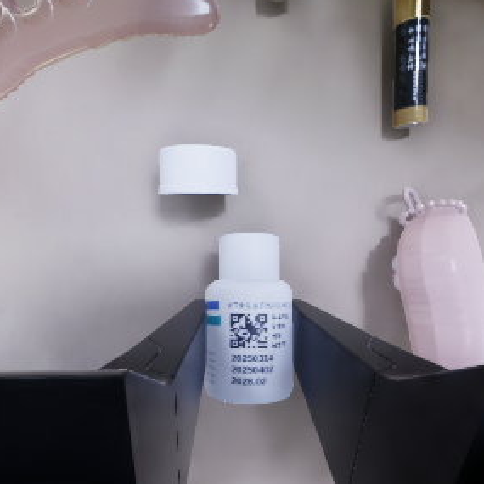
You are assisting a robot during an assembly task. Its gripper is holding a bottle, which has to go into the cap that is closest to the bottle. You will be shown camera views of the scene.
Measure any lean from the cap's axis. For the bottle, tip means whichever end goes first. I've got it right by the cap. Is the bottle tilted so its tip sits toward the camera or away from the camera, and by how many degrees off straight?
Tip away from the camera, 17°
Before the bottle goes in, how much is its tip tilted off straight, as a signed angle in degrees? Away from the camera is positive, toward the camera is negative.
+17°
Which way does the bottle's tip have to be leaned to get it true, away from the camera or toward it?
Toward
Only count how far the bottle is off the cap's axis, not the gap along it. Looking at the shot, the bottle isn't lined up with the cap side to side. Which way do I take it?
Left
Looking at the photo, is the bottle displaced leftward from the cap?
No
